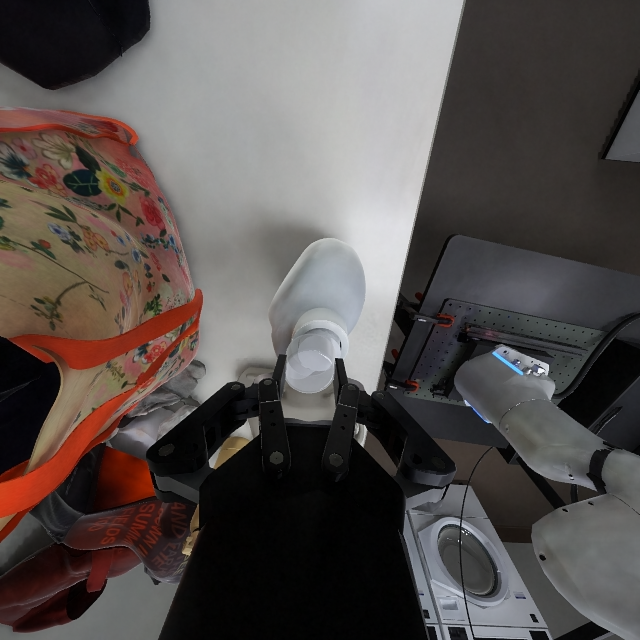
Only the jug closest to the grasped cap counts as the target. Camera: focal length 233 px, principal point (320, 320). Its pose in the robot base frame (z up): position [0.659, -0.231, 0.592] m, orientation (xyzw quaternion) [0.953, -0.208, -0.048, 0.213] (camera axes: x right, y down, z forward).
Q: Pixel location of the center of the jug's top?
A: (319, 353)
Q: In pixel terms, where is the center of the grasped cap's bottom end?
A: (310, 355)
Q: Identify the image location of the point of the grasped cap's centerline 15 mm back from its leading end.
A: (310, 364)
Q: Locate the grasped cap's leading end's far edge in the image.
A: (310, 376)
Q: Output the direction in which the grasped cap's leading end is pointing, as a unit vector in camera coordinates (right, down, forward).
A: [-0.01, -0.39, 0.92]
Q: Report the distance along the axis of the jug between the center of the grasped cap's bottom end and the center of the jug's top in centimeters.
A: 0.3 cm
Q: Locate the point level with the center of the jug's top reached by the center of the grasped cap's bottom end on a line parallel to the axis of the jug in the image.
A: (310, 353)
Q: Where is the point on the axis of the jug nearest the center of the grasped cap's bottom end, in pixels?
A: (319, 355)
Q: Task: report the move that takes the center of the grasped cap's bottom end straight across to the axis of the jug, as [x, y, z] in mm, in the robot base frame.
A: [7.1, -3.3, 0.0]
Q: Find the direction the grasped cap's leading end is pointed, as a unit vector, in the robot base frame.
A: [-0.03, -0.03, -1.00]
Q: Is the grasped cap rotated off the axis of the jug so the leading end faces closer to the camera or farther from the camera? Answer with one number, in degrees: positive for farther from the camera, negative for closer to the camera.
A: 2
